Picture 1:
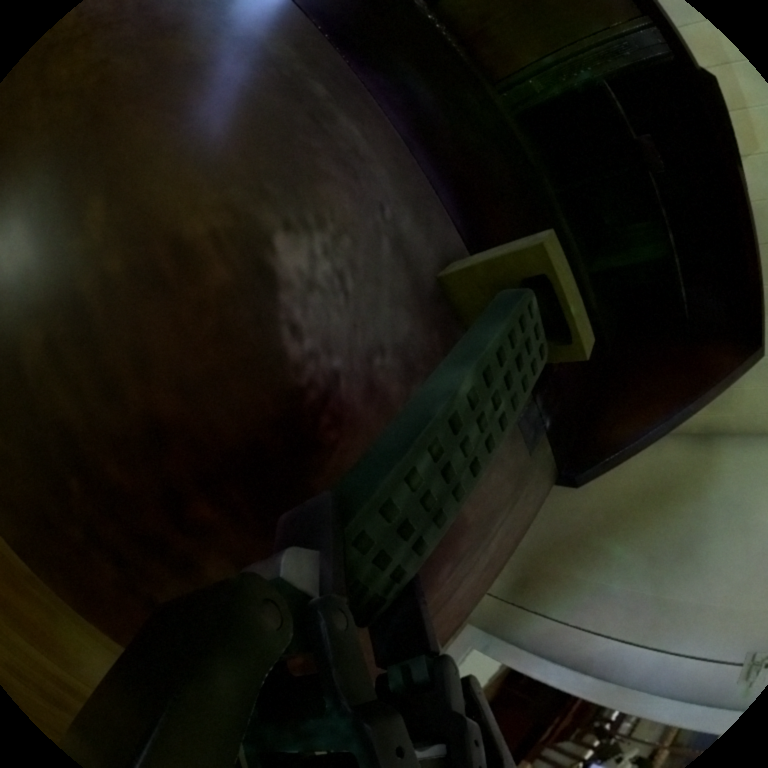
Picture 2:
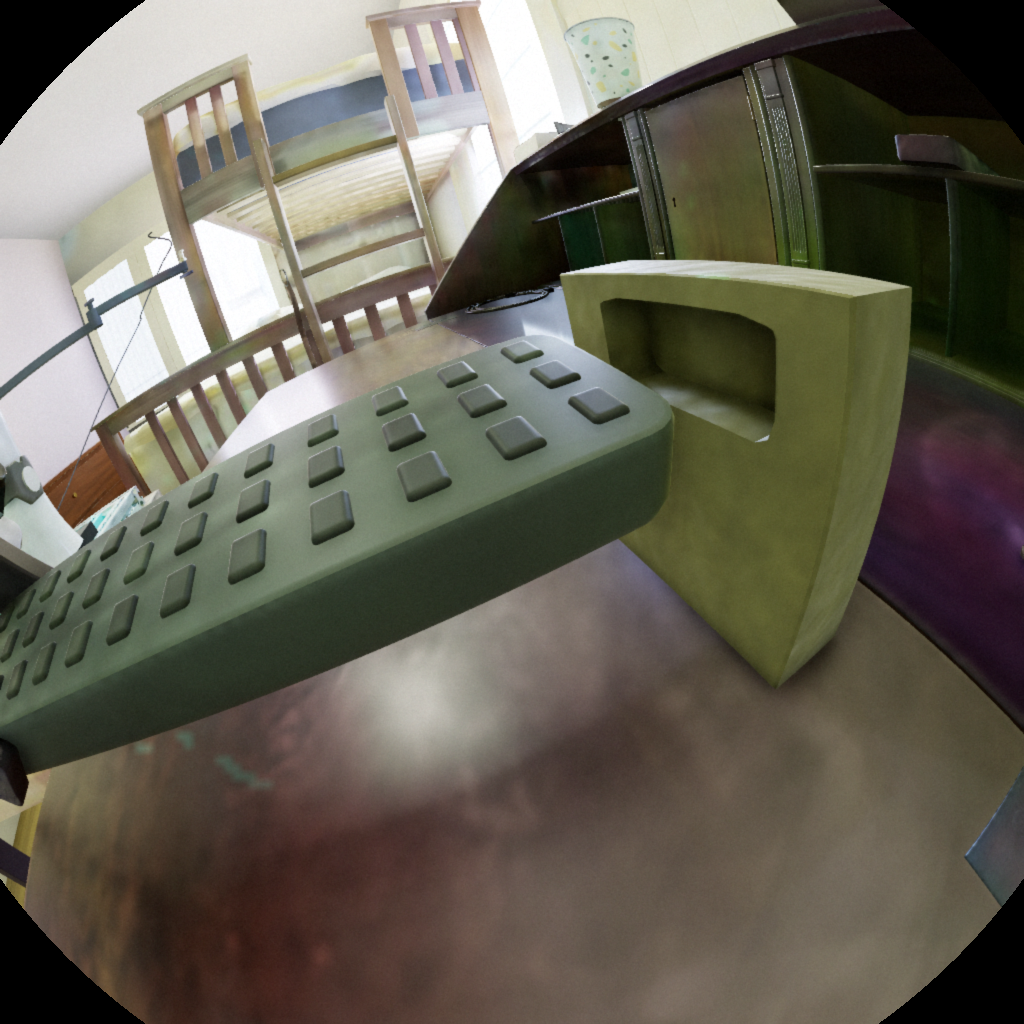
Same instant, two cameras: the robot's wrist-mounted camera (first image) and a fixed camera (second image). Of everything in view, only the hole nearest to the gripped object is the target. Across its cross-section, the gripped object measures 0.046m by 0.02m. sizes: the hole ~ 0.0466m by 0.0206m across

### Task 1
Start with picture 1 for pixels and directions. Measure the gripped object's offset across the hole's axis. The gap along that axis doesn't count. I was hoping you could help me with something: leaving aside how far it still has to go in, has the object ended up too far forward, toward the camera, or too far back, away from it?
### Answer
back
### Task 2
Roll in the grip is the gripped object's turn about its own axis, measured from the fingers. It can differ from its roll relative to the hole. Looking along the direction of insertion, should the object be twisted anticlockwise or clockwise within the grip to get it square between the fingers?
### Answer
anticlockwise
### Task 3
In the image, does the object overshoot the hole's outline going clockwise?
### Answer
Yes.
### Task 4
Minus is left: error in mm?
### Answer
-6.8 mm
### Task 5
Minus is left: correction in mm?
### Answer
6.8 mm
